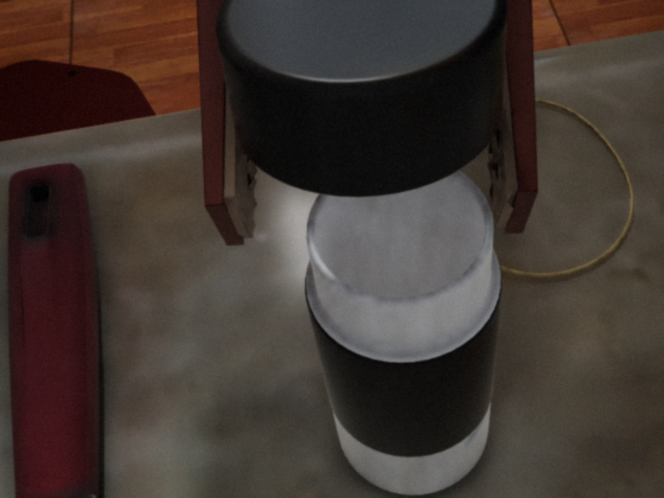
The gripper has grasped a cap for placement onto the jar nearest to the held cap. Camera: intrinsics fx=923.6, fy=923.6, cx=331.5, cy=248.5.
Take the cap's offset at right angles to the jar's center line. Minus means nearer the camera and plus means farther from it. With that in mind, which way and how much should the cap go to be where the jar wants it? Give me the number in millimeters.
+1.6 mm

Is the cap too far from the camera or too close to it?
Too close to the camera, by 1.6 mm.

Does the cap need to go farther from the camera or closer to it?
Farther from the camera, by 1.6 mm.

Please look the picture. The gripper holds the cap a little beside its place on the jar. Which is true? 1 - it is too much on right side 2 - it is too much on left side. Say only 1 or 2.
2

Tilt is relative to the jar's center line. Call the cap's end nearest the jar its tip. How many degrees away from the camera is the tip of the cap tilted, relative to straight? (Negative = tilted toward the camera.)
-10°

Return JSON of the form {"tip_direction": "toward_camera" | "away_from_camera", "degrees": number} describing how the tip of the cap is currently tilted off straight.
{"tip_direction": "toward_camera", "degrees": 10}

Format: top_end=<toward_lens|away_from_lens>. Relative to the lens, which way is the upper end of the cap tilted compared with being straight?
top_end=away_from_lens
